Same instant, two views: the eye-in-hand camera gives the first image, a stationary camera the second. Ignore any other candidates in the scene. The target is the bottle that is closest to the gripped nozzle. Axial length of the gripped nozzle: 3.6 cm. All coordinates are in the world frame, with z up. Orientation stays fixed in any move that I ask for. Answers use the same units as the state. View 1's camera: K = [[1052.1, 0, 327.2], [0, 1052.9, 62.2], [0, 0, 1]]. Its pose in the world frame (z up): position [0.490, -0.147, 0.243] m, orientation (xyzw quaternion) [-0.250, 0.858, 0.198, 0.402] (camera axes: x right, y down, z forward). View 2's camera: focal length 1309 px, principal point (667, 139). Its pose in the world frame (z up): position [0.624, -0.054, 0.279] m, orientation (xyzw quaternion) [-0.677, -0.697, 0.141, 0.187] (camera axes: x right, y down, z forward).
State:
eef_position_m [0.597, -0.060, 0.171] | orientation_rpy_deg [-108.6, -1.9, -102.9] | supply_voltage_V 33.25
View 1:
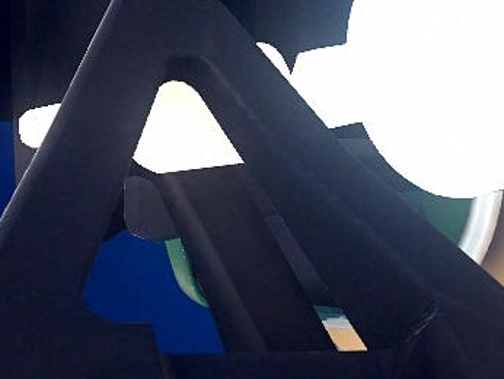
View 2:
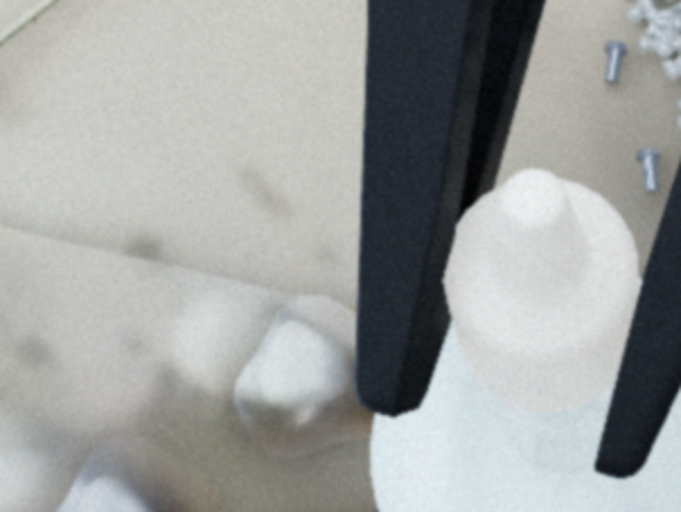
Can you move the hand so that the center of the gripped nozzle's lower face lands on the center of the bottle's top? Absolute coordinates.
[0.599, -0.058, 0.160]
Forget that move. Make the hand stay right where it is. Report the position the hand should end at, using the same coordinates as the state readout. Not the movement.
[0.597, -0.060, 0.171]
